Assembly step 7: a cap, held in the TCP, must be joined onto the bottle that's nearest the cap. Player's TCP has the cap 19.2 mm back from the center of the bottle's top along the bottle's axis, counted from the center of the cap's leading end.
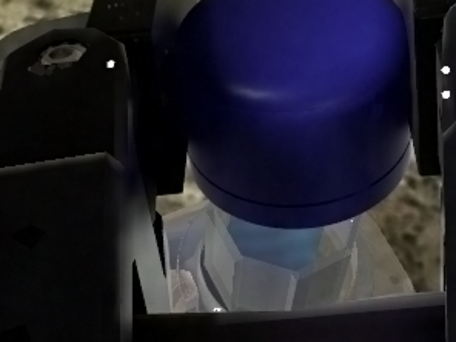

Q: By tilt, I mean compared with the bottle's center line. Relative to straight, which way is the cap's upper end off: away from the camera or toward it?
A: Its upper end is off away from the camera.

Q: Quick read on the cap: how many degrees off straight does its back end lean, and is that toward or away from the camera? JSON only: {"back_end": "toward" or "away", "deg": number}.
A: {"back_end": "away", "deg": 13}

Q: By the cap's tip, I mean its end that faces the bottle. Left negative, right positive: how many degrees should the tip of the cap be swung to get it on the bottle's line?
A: -11°

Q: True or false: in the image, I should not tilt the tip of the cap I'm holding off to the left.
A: False

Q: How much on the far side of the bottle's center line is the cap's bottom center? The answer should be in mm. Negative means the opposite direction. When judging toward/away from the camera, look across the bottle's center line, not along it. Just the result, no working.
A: -2

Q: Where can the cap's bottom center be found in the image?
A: (300, 148)

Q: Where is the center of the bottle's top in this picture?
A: (287, 206)

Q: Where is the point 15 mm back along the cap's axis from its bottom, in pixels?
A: (292, 58)

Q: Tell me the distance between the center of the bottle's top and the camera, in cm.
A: 14.4 cm

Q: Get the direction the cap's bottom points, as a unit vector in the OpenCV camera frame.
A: [0.06, 0.79, 0.61]

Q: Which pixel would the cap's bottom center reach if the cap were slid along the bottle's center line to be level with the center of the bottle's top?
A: (287, 219)

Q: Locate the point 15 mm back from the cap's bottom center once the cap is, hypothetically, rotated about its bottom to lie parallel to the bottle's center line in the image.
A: (312, 79)

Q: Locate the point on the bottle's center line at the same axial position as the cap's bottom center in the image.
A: (299, 134)
